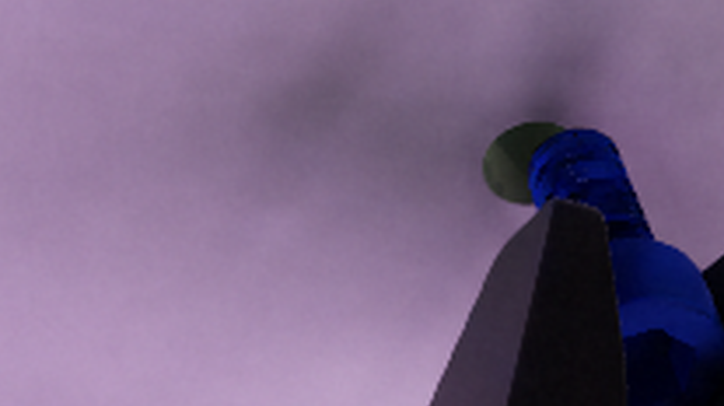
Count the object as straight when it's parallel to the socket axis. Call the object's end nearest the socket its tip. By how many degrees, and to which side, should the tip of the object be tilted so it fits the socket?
2° to the right
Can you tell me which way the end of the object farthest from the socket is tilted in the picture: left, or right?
Right
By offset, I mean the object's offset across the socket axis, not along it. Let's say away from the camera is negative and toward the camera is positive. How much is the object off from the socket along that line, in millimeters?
+2.7 mm
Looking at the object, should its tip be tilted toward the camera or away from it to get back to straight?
toward
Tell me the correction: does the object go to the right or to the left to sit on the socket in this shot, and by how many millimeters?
To the left, 3.3 millimeters
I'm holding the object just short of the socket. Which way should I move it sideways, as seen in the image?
Left.
